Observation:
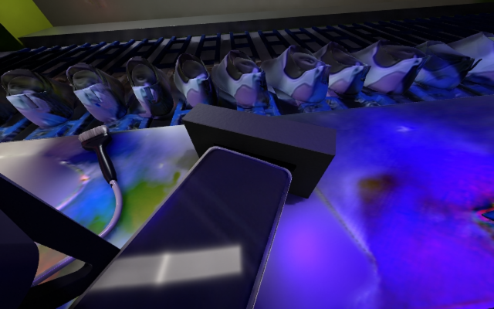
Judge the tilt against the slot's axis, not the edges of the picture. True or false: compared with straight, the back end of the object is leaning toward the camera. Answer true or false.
true
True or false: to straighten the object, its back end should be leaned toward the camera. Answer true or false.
false
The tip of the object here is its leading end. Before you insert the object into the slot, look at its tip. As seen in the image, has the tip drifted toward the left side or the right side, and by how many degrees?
The right side, 3.9 degrees
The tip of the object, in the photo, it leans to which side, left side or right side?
right
